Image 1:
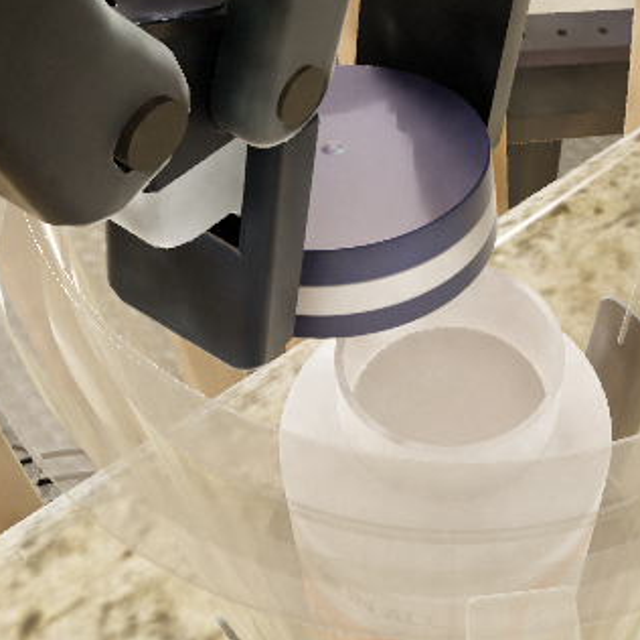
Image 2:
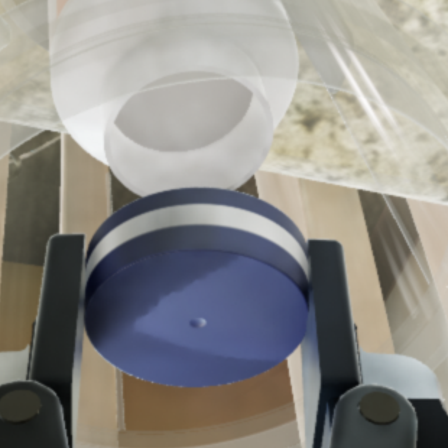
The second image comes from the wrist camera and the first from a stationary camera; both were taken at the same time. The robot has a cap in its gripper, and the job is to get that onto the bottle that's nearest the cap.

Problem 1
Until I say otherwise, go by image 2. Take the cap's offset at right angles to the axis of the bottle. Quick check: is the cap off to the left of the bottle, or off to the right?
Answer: It's off to the left.
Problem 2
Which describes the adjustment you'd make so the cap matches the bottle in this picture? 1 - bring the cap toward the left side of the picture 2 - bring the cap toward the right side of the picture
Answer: 2
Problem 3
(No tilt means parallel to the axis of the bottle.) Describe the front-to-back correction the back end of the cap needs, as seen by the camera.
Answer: Leaning toward the camera
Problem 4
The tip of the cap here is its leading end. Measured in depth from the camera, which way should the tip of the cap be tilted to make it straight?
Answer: Away from the camera
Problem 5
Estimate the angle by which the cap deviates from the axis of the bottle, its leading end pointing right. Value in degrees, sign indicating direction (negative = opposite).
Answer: +9
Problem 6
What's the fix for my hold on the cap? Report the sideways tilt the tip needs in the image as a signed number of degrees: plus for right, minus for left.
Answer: -9°
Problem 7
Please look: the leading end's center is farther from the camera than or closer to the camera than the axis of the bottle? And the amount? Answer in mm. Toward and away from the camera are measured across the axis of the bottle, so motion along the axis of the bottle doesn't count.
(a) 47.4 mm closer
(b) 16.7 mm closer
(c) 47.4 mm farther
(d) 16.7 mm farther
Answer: d
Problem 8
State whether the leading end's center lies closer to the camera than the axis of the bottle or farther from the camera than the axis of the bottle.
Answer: farther
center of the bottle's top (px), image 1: (451, 351)
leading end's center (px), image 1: (343, 231)
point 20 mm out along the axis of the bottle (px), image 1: (454, 263)
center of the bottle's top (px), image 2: (190, 137)
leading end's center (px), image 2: (198, 261)
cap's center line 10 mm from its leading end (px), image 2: (198, 306)
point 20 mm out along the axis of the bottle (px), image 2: (204, 206)
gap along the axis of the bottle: 14.9 mm
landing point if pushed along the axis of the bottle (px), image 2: (188, 209)
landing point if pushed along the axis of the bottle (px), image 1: (349, 297)
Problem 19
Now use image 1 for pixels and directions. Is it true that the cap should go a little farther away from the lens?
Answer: No
